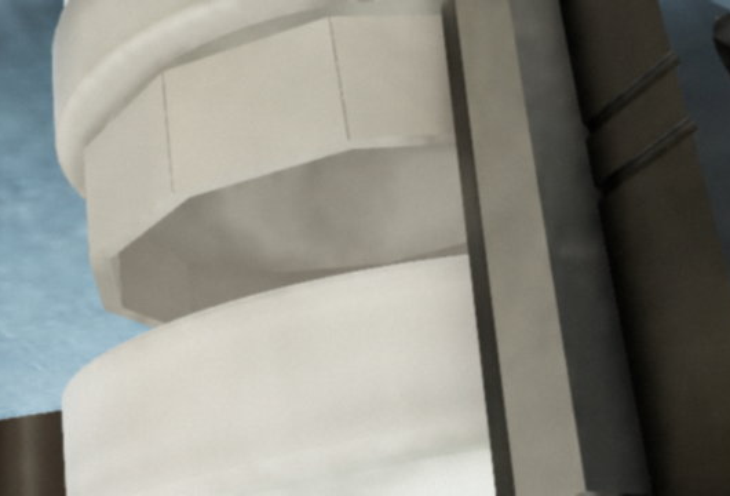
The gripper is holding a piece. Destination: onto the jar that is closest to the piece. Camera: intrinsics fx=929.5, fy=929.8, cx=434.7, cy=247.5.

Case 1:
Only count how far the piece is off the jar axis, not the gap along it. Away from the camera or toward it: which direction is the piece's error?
Away from the camera.

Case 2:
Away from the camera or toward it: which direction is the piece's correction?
Toward the camera.

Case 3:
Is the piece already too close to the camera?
No
